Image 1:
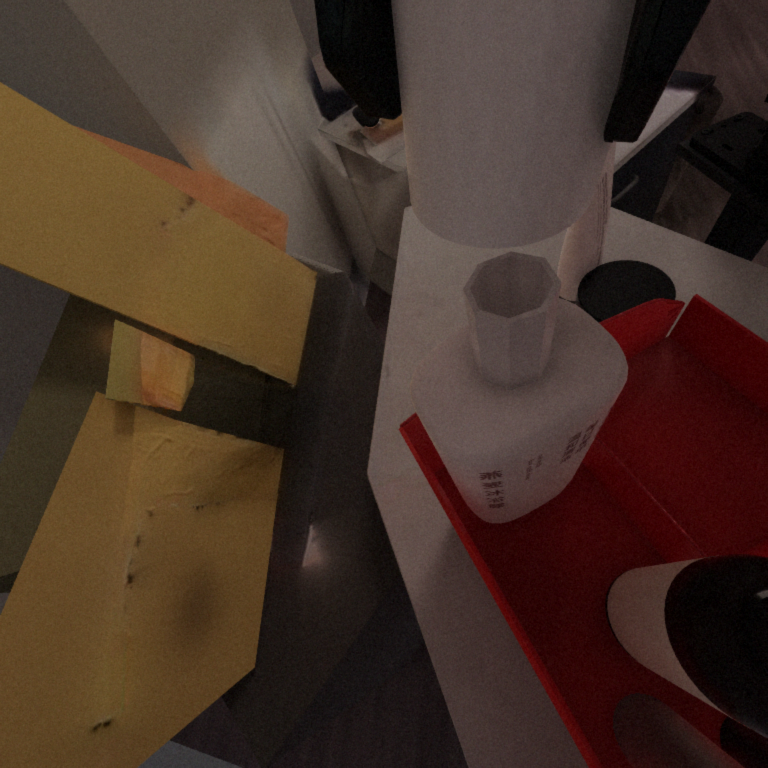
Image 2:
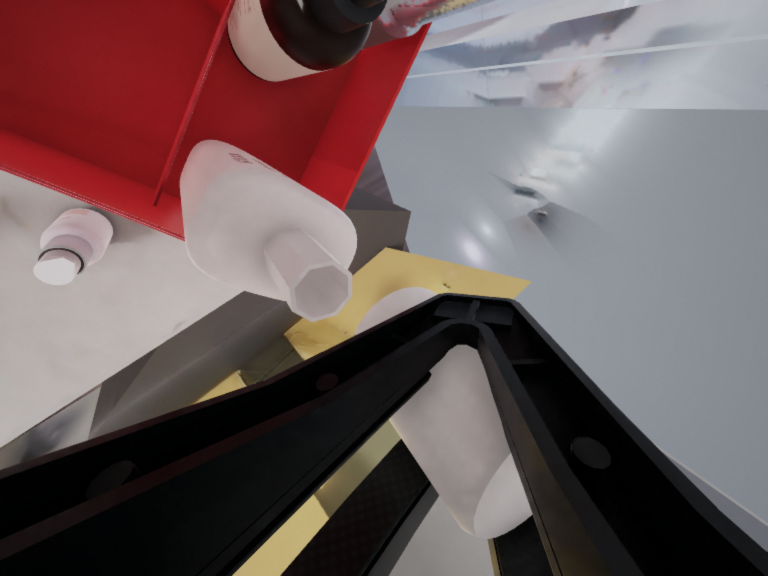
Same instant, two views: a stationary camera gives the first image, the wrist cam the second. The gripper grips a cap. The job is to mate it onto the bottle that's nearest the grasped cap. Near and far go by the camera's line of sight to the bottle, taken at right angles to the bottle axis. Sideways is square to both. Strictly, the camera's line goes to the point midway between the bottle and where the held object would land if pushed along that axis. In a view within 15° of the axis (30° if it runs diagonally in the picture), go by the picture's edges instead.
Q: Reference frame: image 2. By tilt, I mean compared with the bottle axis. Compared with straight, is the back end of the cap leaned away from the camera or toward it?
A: Toward the camera

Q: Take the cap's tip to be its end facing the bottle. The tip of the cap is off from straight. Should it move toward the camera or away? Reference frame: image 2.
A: toward
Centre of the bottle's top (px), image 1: (509, 286)
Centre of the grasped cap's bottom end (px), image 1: (497, 186)
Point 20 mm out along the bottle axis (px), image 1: (509, 210)
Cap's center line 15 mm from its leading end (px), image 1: (511, 62)
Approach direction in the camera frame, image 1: [0.29, 0.46, 0.84]
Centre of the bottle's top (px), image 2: (323, 292)
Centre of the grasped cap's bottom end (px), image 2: (403, 338)
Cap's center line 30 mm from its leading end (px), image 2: (503, 438)
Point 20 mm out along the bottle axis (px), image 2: (353, 328)
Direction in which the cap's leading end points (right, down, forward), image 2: [-0.46, -0.37, 0.81]
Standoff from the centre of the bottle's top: 30.8 mm
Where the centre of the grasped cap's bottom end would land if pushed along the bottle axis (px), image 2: (347, 282)
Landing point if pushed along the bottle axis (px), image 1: (502, 314)

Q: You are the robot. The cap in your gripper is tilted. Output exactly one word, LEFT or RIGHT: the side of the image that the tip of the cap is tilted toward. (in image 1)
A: LEFT
